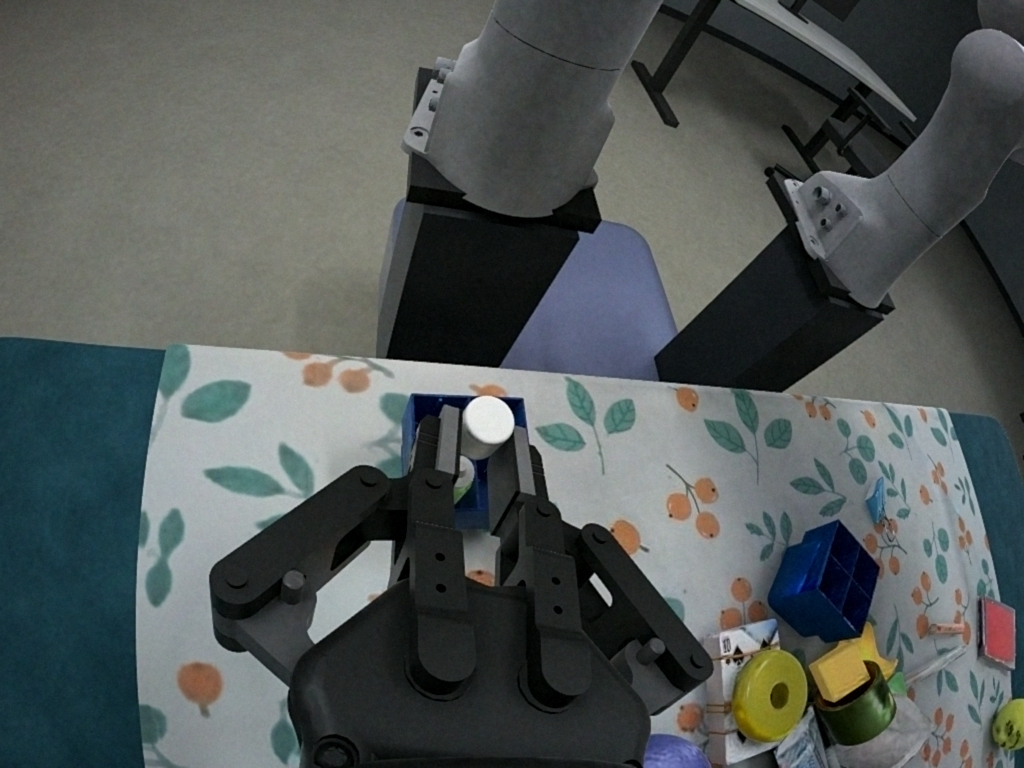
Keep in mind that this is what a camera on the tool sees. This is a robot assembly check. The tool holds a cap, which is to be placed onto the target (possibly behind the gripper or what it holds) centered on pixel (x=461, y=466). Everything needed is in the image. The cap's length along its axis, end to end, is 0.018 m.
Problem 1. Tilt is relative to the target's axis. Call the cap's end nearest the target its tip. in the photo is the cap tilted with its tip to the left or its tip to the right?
left
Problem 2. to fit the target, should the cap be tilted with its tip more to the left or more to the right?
right
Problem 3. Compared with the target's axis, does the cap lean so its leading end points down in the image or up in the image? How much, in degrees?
Up, 2 degrees
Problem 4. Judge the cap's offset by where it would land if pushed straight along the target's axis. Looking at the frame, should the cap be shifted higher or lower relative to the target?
Higher
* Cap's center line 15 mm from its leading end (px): [487, 422]
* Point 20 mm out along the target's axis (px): [473, 450]
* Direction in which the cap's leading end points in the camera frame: [-0.36, 0.42, 0.83]
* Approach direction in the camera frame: [-0.32, 0.46, 0.83]
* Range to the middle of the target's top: 22.9 cm
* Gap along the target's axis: 36.5 mm
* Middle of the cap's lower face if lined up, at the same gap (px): [484, 434]
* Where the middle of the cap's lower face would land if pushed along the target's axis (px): [452, 468]
